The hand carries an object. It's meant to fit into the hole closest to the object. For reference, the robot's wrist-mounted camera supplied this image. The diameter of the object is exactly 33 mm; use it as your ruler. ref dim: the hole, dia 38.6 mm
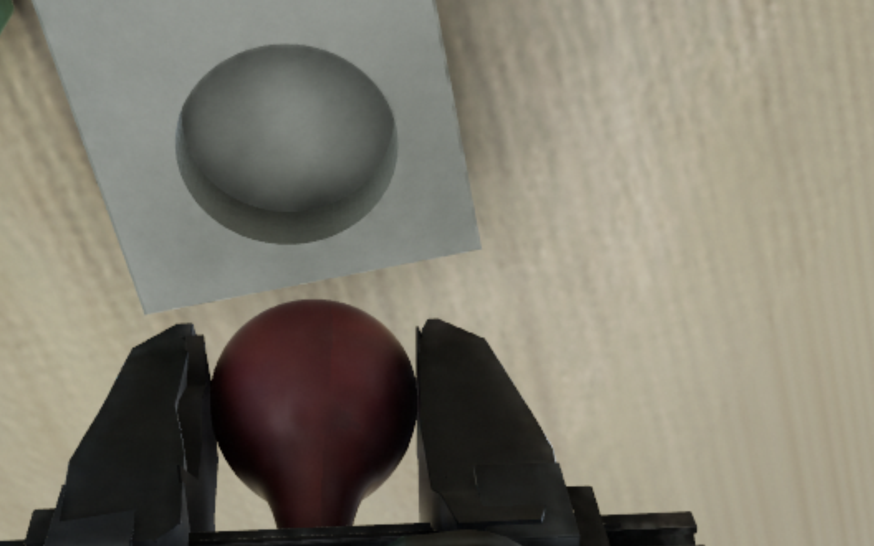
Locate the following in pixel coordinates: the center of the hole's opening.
(286,148)
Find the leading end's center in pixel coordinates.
(313,363)
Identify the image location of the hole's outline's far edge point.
(286,244)
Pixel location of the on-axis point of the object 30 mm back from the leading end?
(314,504)
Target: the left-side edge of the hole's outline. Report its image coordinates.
(175,146)
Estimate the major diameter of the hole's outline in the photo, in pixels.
223 px
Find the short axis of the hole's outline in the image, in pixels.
199 px
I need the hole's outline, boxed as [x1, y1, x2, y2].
[175, 44, 397, 244]
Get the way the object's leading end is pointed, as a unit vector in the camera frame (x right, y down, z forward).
[-0.02, -0.59, 0.81]
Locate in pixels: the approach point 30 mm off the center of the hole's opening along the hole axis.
(283,235)
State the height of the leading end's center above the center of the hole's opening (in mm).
27.6 mm
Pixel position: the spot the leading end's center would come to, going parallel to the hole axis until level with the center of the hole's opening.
(313,274)
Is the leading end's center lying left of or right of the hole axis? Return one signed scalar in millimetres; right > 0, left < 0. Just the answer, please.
+5.0
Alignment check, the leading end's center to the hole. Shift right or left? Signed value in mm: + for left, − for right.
+5.0
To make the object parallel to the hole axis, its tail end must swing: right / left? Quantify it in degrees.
Left, 0.3 degrees
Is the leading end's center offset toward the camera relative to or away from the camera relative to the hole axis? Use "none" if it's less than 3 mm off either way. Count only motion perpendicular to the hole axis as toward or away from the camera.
Away
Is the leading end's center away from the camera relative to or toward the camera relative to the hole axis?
Away
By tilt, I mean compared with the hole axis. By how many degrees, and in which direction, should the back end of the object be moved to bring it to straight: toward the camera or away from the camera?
6.6°, toward the camera
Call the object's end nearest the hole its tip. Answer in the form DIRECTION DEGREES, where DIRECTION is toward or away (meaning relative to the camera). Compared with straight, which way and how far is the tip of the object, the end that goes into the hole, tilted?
toward 6.6
